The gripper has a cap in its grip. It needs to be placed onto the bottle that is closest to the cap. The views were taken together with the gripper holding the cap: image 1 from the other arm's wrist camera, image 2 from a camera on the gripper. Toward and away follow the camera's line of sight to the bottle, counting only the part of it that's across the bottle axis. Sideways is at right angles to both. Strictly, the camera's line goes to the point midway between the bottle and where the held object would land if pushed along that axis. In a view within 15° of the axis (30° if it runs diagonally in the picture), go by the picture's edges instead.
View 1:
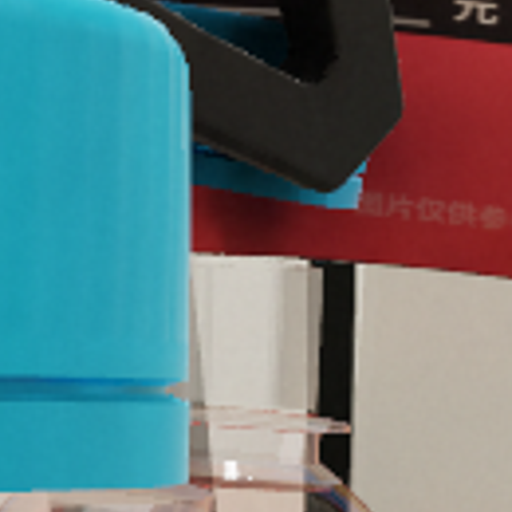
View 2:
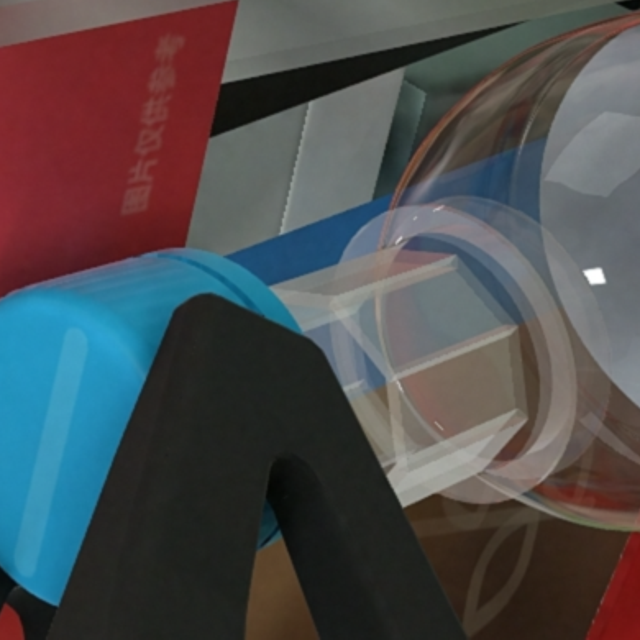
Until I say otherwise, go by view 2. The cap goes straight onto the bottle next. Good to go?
No. Swing the cap's rear end 13° away from the camera, pivoting on its leading end. Shift the cap 4.2 mm down in the image and 3.4 mm toward the camera. Then slide it straight on.
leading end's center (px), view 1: (213, 177)
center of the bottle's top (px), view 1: (201, 259)
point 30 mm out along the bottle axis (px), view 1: (205, 14)
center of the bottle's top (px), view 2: (314, 404)
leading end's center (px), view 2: (196, 401)
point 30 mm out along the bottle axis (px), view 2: (64, 502)
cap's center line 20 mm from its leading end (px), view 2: (53, 454)
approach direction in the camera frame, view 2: [0.81, -0.19, 0.55]
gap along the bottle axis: 10.6 mm
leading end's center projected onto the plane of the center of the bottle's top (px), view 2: (277, 371)
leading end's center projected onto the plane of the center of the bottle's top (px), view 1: (211, 262)
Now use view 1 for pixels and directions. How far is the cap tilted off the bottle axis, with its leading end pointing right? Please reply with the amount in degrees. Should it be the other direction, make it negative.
-8
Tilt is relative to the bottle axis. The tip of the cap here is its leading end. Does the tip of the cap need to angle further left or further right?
Further right
